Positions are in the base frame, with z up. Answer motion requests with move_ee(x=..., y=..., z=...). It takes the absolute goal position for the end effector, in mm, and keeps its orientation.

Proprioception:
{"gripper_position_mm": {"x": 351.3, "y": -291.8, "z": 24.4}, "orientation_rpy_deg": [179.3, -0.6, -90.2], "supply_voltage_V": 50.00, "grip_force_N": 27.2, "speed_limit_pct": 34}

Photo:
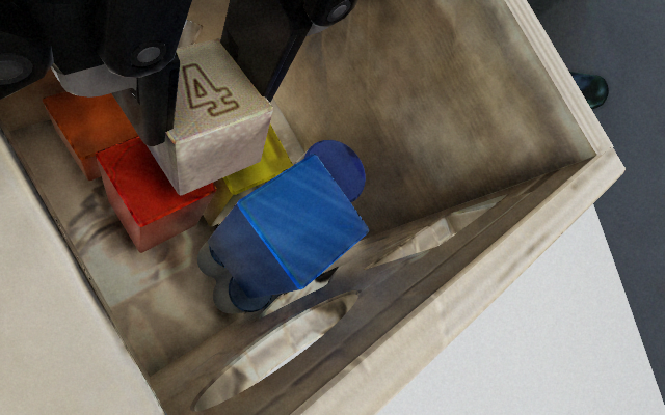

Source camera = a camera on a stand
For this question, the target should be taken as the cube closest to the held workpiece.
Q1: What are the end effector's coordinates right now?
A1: {"x": 351.3, "y": -291.8, "z": 24.4}
